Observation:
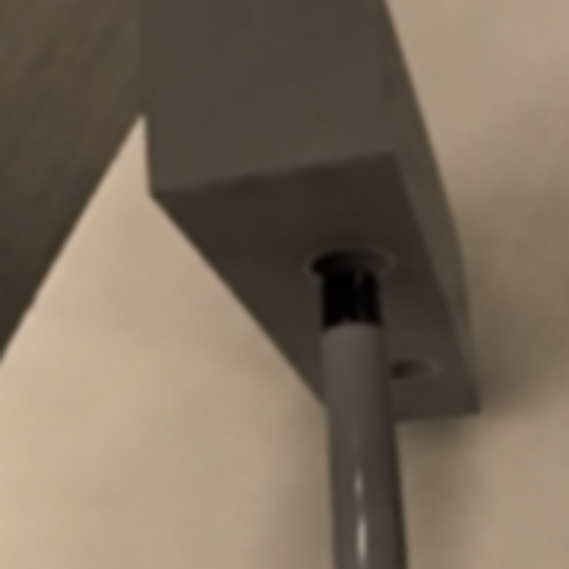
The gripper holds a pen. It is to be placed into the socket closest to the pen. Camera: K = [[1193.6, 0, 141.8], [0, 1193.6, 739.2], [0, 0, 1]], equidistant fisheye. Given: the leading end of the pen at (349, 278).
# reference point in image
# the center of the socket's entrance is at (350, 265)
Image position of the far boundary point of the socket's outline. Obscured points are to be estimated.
(351, 280)
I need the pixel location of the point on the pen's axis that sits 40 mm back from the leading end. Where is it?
(368, 532)
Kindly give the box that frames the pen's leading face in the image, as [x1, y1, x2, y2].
[320, 266, 378, 289]
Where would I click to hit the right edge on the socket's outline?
(390, 262)
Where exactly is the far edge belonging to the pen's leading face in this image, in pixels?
(350, 289)
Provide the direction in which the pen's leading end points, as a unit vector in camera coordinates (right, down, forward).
[-0.03, -1.00, 0.03]
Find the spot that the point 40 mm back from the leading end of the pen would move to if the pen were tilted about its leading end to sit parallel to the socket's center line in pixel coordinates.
(371, 532)
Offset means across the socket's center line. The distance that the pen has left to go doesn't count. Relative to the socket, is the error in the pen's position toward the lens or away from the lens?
Toward the lens
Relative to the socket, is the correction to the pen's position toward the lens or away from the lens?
Away from the lens
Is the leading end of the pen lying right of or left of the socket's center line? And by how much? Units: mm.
Left, 0.3 mm
